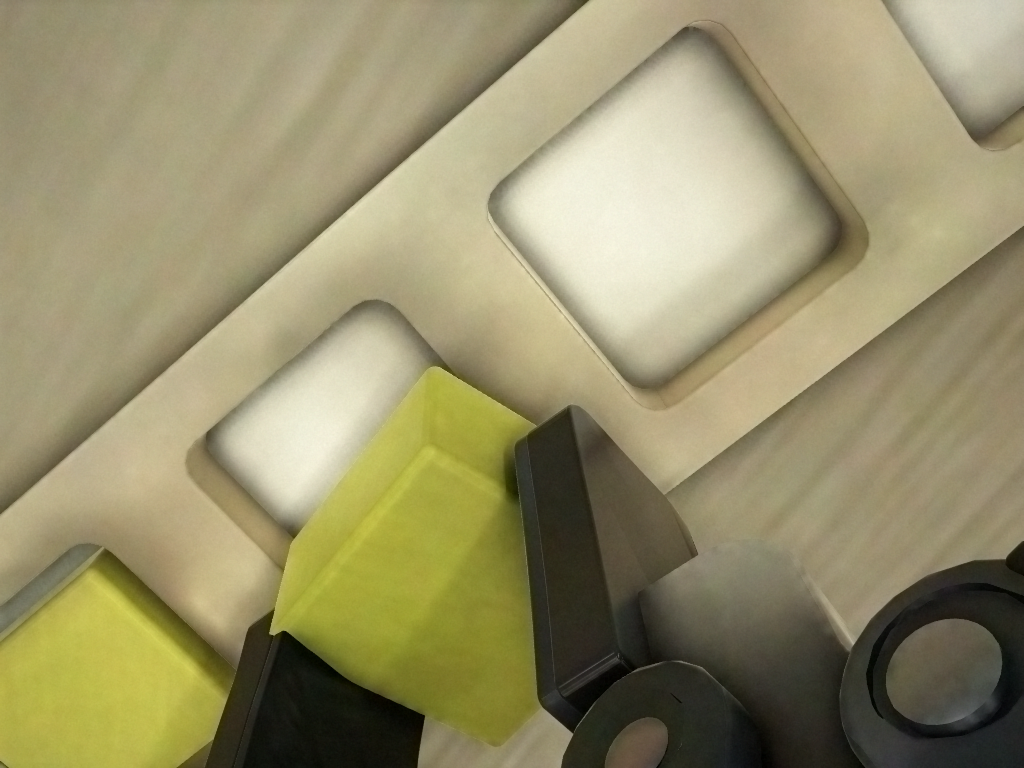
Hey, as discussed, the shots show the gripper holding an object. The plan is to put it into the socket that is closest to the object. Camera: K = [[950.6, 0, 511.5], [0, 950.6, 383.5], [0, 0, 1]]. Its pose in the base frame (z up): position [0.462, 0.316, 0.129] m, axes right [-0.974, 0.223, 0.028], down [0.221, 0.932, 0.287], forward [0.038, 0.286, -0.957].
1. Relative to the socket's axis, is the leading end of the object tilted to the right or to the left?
left
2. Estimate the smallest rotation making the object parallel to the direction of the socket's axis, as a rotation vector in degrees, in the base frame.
[14, -2, 0]
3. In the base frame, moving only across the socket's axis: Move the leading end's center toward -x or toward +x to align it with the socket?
+x
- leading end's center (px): (467, 516)
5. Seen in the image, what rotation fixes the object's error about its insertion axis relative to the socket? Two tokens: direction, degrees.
clockwise 15
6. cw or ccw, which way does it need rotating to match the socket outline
cw
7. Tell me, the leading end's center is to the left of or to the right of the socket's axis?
right
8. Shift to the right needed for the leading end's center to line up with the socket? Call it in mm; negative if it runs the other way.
-13
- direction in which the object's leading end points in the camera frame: [-0.04, -0.51, 0.86]
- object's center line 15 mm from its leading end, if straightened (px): (464, 577)
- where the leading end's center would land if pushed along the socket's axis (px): (468, 477)
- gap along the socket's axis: 12 mm
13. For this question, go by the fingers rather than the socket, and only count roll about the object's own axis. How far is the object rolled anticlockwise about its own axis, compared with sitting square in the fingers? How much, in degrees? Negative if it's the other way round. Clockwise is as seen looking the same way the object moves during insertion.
14
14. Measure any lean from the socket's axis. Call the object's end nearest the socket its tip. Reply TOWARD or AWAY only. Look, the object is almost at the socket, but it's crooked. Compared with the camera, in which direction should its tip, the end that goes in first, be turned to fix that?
AWAY
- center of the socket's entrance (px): (367, 477)
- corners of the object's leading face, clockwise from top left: (432, 358), (649, 489), (495, 646), (288, 542)
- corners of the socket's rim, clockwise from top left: (170, 460), (377, 285), (561, 493), (359, 648)
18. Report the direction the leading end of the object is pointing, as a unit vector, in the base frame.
[-0.04, -0.24, -0.97]
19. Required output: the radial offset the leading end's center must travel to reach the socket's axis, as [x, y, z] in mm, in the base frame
[12.7, -3.1, 0.0]
